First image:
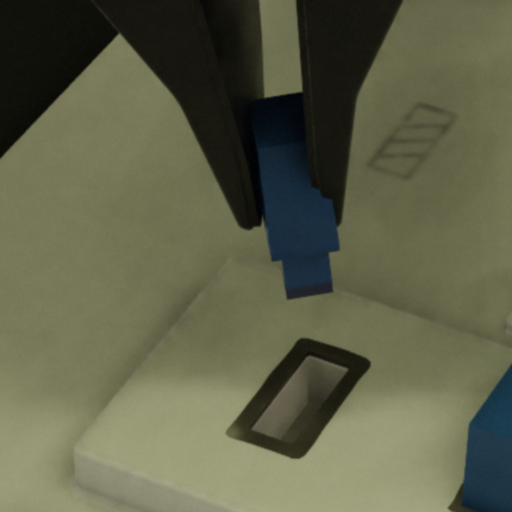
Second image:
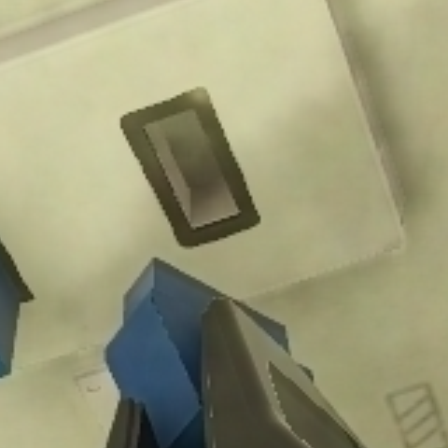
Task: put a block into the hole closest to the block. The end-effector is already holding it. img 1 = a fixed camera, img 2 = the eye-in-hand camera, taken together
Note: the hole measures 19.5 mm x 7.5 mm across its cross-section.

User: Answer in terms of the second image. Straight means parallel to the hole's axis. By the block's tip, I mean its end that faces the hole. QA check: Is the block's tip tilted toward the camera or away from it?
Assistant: The tip is tilted 7.7° away from the camera.

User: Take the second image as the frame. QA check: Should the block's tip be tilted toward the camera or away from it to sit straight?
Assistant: The tip should be tilted 7.7° toward the camera.

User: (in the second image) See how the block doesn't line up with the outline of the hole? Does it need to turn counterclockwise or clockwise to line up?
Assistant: clockwise
